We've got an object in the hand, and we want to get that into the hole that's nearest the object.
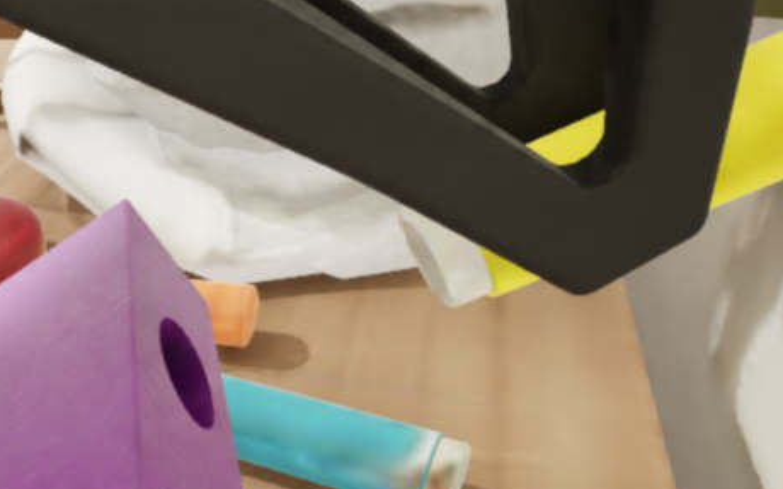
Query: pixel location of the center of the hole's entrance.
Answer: (186, 370)
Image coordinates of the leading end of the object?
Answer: (420, 258)
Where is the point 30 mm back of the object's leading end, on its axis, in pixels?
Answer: (672, 149)
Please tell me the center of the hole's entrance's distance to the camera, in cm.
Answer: 11.5 cm
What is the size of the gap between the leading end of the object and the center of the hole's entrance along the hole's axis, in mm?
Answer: 32.9 mm
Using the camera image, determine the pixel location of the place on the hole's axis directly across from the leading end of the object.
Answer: (409, 239)
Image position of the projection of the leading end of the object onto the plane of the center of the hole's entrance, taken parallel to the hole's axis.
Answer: (199, 385)
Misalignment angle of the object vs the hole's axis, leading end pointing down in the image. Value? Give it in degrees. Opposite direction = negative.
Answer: -7
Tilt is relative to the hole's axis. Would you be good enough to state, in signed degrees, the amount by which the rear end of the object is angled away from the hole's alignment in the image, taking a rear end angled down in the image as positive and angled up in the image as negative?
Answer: +7°
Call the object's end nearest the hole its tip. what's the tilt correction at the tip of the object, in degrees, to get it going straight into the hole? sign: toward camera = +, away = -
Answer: -5°
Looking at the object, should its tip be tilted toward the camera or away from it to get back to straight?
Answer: away
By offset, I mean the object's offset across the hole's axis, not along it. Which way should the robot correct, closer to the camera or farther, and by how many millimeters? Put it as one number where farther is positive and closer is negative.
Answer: -1.6 mm
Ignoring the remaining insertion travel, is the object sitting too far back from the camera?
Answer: Yes.
